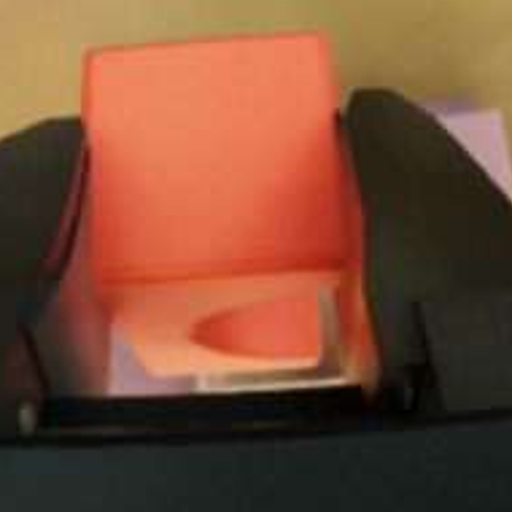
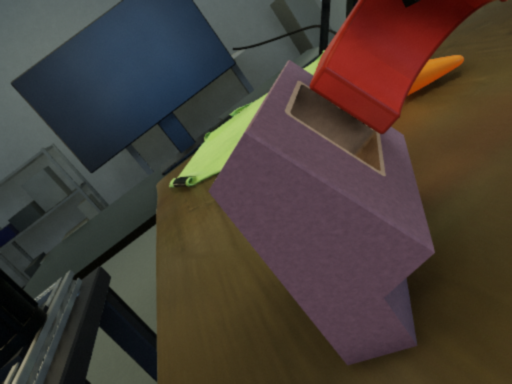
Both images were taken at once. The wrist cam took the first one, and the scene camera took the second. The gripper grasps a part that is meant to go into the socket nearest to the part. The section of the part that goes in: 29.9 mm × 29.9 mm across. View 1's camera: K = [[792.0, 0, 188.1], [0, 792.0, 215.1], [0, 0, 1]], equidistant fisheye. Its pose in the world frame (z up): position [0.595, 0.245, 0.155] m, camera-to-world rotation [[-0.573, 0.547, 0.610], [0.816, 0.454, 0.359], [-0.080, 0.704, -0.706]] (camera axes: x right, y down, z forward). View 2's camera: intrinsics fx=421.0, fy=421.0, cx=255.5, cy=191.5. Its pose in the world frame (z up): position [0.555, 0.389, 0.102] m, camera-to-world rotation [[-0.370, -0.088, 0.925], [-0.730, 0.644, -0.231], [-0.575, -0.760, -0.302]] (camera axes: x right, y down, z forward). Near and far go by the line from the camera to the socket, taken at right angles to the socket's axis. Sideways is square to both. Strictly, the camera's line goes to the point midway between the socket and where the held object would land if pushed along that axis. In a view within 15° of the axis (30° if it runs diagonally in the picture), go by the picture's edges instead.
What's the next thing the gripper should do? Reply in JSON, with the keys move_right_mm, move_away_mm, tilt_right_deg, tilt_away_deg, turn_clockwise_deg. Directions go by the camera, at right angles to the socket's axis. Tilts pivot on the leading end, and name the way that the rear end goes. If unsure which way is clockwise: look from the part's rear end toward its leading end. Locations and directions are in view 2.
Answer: {"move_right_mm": 2.9, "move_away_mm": -10.2, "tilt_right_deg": -1, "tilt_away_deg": 9, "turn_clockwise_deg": 1}
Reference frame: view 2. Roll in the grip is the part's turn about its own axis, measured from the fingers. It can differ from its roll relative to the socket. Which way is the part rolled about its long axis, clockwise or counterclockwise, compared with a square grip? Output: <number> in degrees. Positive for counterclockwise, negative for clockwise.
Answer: 0
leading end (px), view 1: (229, 291)
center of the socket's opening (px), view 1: (293, 291)
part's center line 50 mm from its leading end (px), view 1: (208, 177)
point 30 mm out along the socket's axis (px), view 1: (267, 239)
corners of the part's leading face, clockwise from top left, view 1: (145, 219), (305, 208), (319, 367), (148, 378)
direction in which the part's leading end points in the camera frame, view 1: [0.10, 0.36, 0.93]
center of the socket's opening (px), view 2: (337, 124)
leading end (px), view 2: (349, 94)
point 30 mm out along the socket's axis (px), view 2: (395, 47)
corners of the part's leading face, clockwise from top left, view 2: (320, 56), (385, 99), (382, 137), (306, 89)
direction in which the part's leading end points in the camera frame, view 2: [-0.45, 0.62, 0.64]
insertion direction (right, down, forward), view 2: [-0.49, 0.70, 0.52]
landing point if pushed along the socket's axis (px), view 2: (336, 112)
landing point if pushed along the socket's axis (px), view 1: (238, 302)
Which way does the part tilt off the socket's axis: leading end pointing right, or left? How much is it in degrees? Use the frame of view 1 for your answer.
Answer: left, 9°
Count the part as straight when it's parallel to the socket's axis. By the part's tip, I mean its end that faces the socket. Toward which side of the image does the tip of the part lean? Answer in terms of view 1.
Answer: Left
